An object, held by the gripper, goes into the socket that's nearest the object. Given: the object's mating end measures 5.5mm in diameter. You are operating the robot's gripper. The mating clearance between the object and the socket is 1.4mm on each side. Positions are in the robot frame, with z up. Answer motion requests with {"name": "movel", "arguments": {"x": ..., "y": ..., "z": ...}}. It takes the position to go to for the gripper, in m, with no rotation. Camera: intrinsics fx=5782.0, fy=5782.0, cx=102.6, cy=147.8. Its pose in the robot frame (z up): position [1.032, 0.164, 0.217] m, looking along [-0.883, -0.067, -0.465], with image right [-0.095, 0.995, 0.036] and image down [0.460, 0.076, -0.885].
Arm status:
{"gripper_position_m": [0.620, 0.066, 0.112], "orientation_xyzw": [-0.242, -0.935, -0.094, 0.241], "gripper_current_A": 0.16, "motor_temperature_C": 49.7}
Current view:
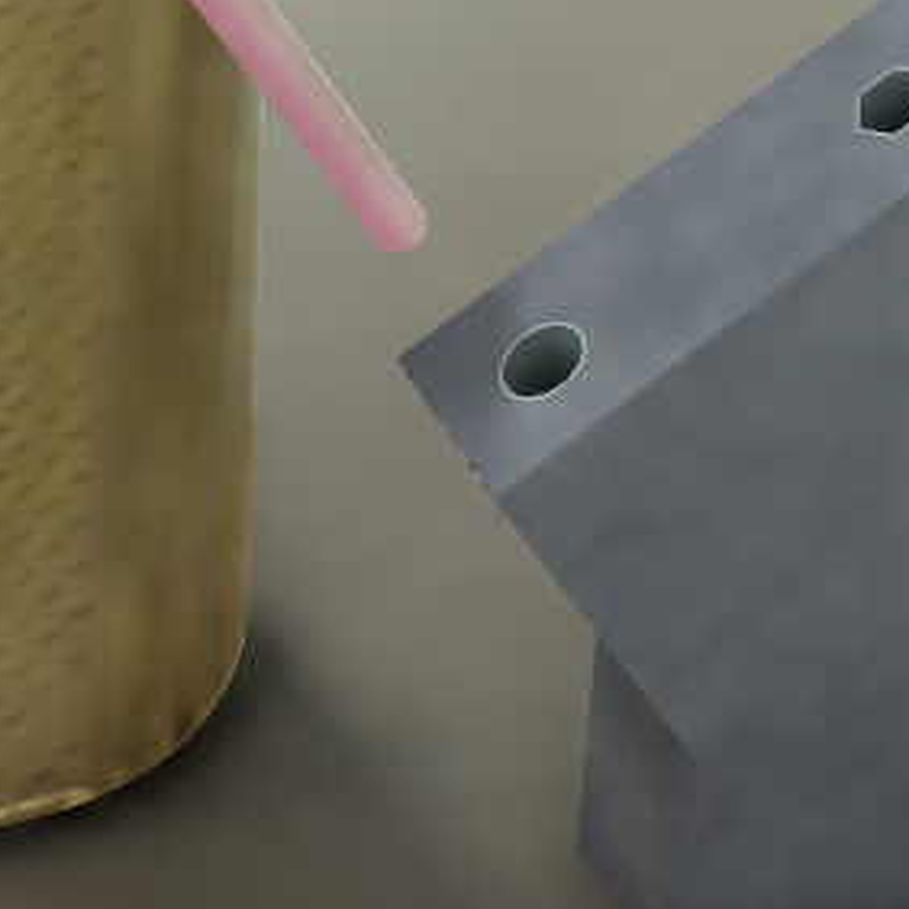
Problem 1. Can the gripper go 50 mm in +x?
{"name": "movel", "arguments": {"x": 0.670, "y": 0.066, "z": 0.112}}
